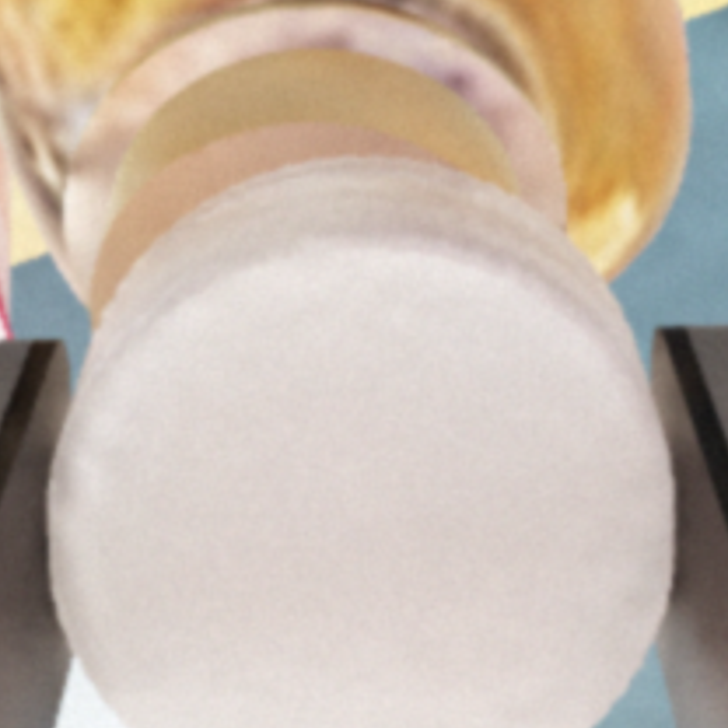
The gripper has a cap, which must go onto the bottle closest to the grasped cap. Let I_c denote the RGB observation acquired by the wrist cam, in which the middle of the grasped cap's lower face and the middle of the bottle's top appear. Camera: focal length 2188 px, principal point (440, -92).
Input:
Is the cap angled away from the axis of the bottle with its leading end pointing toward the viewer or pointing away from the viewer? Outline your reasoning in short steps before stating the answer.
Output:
Leading end at (363, 426)
10 mm back along its center line: (363, 494)
If it were straight, that would be at (360, 531)
The difference has a component of 33.2 px toward the viewer
At about 11.93 px/mm, that's 33.2 / 11.93 = 2.8 mm
Its tail end leans asin(2.8 / 10) = 16° that way, so its leading end points away from the viewer
=> away

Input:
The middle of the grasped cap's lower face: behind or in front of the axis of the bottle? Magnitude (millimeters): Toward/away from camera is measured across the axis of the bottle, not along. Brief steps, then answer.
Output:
Leading end at (363, 426), bottle at (313, 313)
Gap along the axis ≈ 10.1 mm
Pushed straight on, it lands at (366, 332)
Its miss has a component of 16.5 px away from the viewer
Scale that way ≈ 11.13 px/mm
Offset = 16.5 / 11.13 = 1.5 mm
=> 1.5 mm behind

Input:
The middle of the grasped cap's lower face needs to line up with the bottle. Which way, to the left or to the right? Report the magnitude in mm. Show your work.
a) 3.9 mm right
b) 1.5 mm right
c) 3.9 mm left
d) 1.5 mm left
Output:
Leading end at (363, 426), bottle at (313, 313)
Gap along the axis ≈ 10.1 mm
Pushed straight on, it lands at (366, 332)
Its miss has a component of 53.9 px to the right
Scale that way ≈ 13.92 px/mm
Offset = 53.9 / 13.92 = 3.9 mm
=> c
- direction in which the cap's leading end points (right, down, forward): [-0.03, -0.20, 0.98]
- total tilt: 16°
